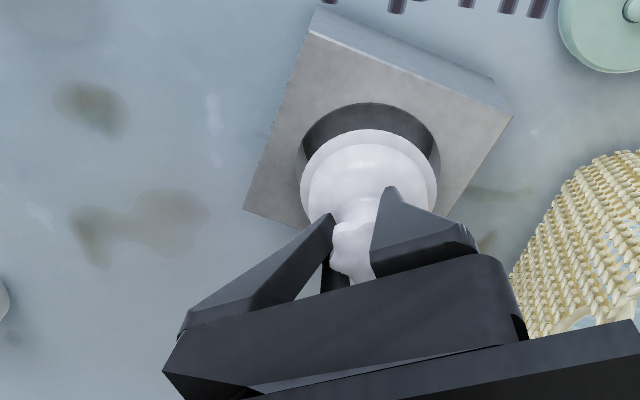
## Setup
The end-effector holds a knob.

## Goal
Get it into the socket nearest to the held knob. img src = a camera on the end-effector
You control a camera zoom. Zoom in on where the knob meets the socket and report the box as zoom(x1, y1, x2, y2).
zoom(290, 10, 600, 320)
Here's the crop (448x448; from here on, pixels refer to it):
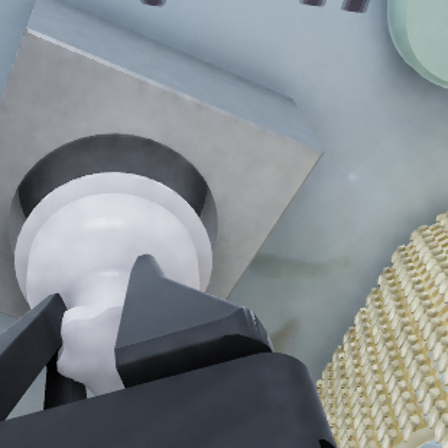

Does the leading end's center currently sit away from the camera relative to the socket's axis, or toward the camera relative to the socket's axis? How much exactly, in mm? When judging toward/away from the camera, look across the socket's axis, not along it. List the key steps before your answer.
Leading end at [112, 260], socket at [111, 231]
Gap along the axis ≈ 5.2 mm
Pushed straight in, it lands at [112, 250]
Its miss has a component of 18.8 px away from the camera
Scale that way ≈ 3.12 px/mm
Offset = 18.8 / 3.12 = 6.0 mm
So: away, 6.0 mm

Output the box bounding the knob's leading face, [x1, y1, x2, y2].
[17, 171, 209, 338]

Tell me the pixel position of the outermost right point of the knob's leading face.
[210, 260]

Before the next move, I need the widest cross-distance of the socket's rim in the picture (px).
209 px

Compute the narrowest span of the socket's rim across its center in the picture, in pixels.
181 px

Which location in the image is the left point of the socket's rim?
[8, 232]

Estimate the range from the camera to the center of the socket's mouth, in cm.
20.4 cm

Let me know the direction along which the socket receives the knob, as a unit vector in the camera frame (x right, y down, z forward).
[0.08, -0.54, 0.84]

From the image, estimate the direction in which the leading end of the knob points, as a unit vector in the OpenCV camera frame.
[0.08, -0.52, 0.85]
